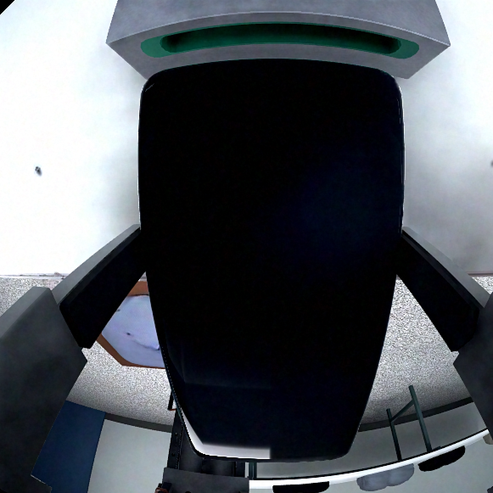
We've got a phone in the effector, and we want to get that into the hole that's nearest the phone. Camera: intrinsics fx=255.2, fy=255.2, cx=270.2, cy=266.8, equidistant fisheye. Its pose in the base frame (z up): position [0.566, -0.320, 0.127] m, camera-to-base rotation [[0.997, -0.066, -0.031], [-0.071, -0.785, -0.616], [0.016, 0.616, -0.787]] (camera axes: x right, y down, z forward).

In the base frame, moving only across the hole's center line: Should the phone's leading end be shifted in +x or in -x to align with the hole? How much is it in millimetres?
+x, 4 mm

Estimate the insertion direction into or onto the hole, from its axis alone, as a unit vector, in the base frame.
[0.05, 0.91, -0.41]

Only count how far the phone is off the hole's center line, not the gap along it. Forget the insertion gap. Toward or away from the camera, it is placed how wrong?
Too much toward the camera

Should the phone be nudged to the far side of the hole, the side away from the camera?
Yes

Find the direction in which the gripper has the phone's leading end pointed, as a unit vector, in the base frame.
[0.07, 0.93, -0.36]

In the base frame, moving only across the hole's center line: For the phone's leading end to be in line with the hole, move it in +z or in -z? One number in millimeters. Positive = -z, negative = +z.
2

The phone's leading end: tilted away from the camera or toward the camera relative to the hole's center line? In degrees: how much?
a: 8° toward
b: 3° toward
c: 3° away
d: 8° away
b

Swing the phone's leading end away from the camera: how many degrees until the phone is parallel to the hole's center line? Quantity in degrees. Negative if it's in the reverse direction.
3

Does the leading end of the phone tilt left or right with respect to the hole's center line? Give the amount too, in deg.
Right, 1°

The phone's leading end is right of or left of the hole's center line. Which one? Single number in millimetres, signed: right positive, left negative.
-4

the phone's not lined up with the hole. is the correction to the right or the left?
to the right

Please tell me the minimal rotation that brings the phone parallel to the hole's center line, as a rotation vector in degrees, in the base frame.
[-3, 1, 1]
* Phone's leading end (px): [270, 60]
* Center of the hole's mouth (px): [282, 33]
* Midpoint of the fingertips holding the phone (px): [271, 241]
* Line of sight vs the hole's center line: 51°
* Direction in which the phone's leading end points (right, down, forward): [0.00, -0.96, -0.29]
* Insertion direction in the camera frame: [-0.02, -0.97, -0.24]
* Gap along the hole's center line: 14 mm
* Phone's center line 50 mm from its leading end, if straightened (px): [274, 217]
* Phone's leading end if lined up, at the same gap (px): [284, 65]
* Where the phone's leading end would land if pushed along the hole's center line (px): [269, 28]
